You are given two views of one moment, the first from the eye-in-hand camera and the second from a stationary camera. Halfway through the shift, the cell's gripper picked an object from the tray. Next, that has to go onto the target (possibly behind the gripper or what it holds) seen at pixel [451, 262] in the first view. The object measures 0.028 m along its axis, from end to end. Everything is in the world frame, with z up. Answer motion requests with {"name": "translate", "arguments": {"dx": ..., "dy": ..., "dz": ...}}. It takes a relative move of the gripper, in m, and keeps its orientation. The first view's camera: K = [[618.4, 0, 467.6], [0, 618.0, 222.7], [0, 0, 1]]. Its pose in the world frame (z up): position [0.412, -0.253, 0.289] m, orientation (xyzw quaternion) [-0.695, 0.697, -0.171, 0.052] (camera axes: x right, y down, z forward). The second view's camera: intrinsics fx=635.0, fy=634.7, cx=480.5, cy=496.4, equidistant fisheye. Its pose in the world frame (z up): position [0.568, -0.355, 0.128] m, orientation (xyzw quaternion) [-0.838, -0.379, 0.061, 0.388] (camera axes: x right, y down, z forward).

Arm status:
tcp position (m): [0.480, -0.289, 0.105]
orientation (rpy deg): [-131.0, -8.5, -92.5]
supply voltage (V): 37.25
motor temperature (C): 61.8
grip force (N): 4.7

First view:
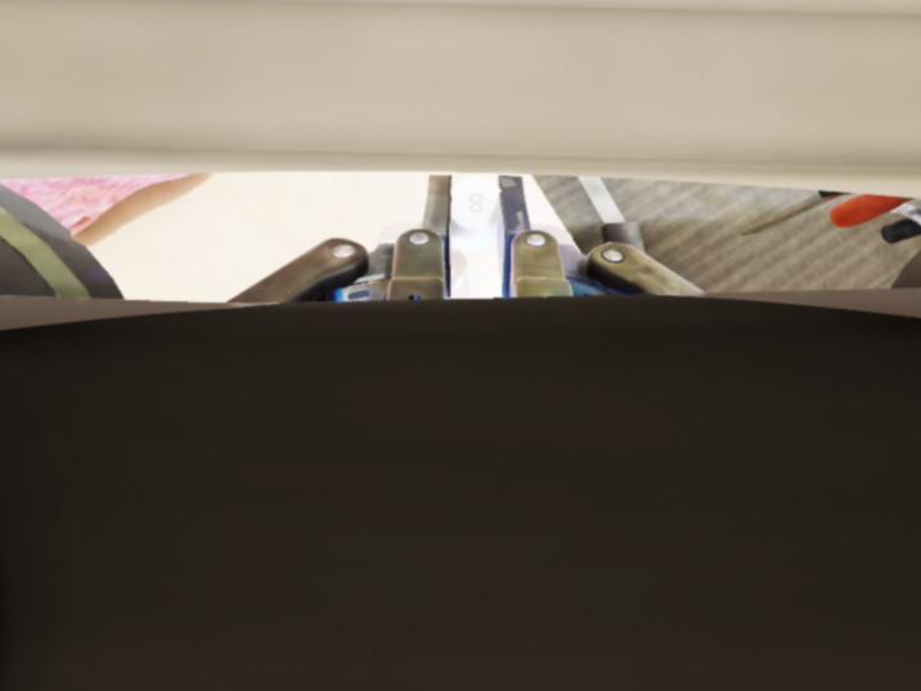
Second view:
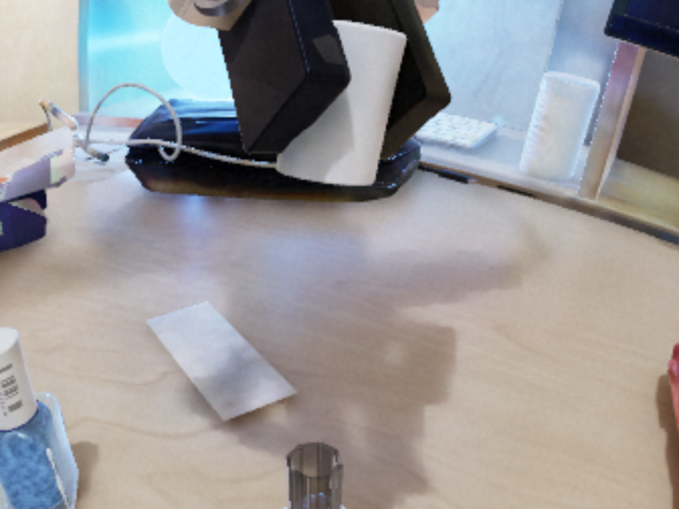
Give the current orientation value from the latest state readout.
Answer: [-131.0, -8.5, -92.5]

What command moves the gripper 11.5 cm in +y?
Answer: {"name": "translate", "arguments": {"dx": 0.000, "dy": 0.115, "dz": 0.000}}
